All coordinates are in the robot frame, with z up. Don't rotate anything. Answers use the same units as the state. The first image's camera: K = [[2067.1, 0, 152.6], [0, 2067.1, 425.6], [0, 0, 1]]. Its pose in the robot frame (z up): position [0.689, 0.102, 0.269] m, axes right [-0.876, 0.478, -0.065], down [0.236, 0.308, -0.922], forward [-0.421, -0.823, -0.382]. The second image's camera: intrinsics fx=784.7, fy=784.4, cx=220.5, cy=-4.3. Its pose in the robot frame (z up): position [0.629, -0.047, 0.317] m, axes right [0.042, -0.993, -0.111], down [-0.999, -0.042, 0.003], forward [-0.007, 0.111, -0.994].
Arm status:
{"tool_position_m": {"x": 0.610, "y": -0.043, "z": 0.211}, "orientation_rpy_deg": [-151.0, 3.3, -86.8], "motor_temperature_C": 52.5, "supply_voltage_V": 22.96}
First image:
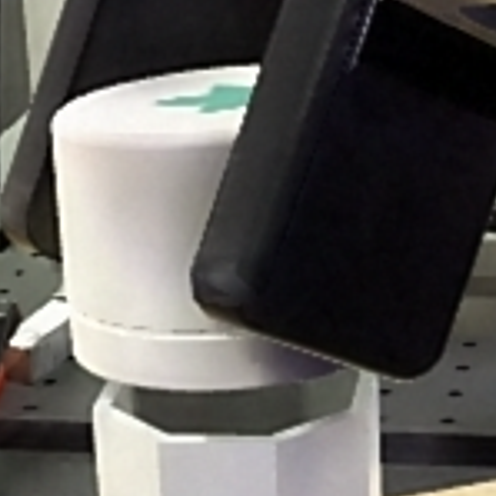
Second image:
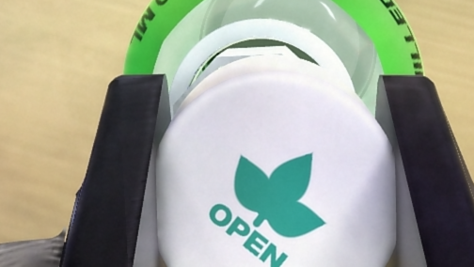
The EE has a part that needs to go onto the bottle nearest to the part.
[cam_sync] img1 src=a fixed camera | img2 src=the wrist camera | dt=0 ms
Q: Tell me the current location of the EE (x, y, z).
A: {"x": 0.610, "y": -0.043, "z": 0.211}

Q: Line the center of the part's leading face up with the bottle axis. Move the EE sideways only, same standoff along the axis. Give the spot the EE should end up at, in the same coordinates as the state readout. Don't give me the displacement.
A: {"x": 0.613, "y": -0.040, "z": 0.211}

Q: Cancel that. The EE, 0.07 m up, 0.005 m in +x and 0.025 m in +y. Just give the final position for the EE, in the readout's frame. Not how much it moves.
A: {"x": 0.615, "y": -0.018, "z": 0.281}
